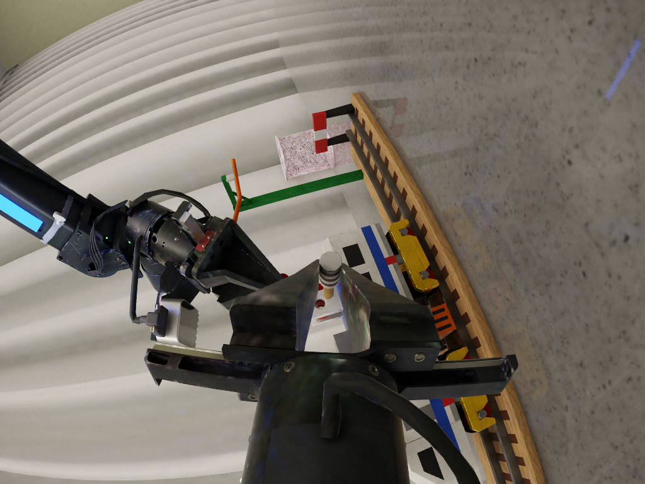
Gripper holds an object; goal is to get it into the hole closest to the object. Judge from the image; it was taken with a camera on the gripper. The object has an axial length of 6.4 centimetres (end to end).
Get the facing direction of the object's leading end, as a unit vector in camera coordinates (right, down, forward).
[-0.01, 0.51, 0.86]

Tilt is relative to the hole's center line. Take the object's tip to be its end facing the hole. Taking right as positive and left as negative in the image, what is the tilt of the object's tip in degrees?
-2°

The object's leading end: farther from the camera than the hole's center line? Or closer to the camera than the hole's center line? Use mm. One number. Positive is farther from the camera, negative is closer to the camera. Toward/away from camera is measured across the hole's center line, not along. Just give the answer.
-2.3

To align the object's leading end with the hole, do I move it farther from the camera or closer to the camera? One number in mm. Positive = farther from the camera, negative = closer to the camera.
+2.3

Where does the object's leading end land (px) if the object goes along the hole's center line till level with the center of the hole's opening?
(328, 305)

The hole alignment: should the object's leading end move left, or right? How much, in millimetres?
left, 6.8 mm

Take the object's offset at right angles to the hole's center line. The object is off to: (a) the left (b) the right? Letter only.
b

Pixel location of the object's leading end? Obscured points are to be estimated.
(328, 297)

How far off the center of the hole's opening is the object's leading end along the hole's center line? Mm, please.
Hard to tell from this far: about 8 to 36 mm. A closer look would help.

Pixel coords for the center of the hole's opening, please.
(320, 302)

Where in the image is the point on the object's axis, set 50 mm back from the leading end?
(330, 270)

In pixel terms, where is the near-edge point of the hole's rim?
(320, 308)
